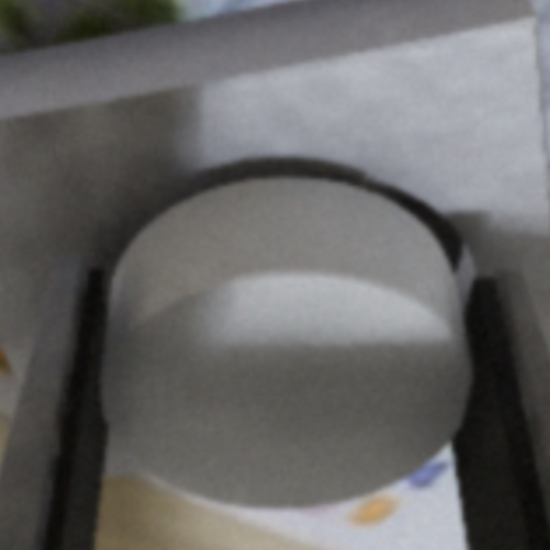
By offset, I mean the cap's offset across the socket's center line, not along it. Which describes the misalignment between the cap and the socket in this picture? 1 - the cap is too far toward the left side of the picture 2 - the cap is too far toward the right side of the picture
1
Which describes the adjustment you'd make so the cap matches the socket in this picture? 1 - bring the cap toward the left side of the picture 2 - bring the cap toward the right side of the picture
2
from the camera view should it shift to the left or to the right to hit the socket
to the right
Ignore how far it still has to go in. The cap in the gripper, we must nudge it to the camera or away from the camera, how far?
Away from the camera, 5.1 mm.
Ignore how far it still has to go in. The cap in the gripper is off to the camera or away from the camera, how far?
To the camera, 5.1 mm.
